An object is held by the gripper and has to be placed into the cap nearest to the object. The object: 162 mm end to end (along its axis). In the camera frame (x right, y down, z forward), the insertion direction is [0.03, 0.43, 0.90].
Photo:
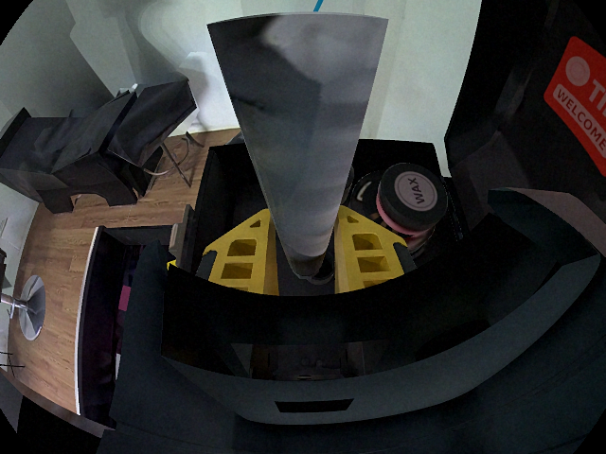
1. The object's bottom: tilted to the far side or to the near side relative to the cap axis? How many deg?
Far side, 1 deg
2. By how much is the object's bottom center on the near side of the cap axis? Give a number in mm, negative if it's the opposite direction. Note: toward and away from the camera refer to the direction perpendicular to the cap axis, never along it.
5
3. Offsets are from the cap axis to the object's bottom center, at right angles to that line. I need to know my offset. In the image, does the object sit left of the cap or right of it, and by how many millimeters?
Left of it, 10 mm
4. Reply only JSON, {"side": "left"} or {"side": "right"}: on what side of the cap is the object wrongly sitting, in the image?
{"side": "left"}
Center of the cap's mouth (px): (319, 263)
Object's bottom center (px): (305, 266)
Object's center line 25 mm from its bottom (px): (305, 256)
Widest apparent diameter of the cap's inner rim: 28 px
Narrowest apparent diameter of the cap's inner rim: 26 px
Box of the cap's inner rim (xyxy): [305, 250, 333, 277]
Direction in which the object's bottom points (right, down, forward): [0.02, 0.42, 0.91]
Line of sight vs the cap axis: 17 deg
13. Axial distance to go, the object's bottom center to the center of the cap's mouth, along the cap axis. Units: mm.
Can't tell exactly from this far: roughly 0 to 12 mm. A closer look would help.
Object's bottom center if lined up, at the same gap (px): (319, 261)
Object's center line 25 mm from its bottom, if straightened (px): (305, 255)
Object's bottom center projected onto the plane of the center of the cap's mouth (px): (306, 269)
